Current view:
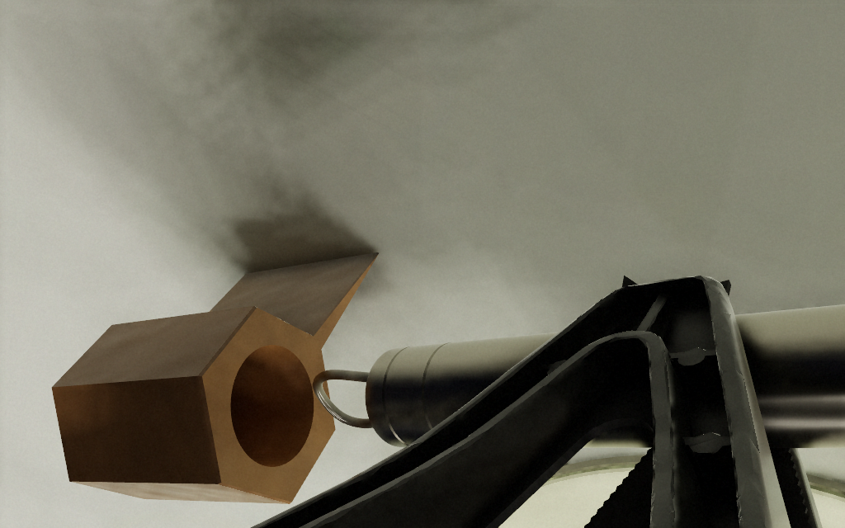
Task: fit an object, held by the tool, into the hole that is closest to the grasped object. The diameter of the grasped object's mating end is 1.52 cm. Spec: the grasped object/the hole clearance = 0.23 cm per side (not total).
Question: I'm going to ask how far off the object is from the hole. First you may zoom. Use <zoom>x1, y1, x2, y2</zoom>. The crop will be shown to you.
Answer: <zoom>150, 98, 580, 528</zoom>
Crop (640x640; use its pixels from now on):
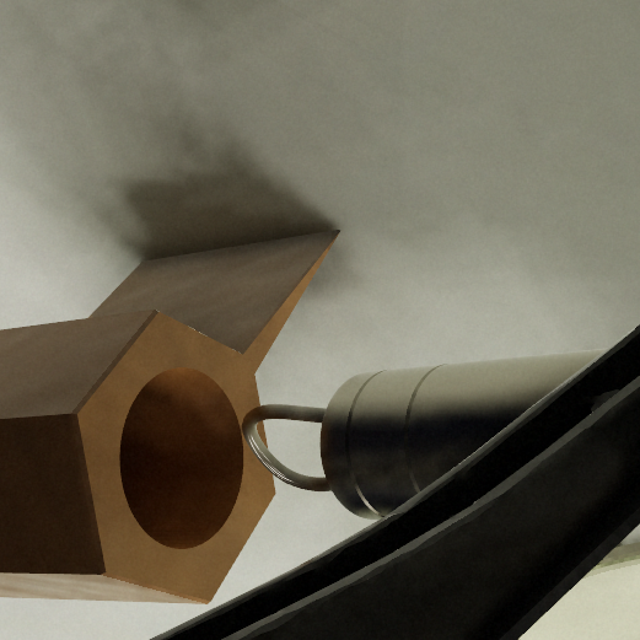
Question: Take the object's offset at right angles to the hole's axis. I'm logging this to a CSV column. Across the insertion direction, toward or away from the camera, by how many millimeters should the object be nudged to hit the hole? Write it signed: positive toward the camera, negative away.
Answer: 6.0
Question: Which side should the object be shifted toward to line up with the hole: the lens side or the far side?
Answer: the lens side
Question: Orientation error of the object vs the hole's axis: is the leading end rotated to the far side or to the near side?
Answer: Far side
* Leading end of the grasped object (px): [255, 450]
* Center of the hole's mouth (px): [185, 457]
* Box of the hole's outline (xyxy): [119, 367, 243, 549]
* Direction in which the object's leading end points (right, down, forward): [-0.76, 0.14, 0.63]
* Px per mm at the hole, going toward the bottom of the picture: 9.2
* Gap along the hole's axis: 5.0 mm
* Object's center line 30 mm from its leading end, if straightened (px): [487, 438]
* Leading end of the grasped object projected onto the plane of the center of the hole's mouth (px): [221, 452]
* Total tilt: 6.8°
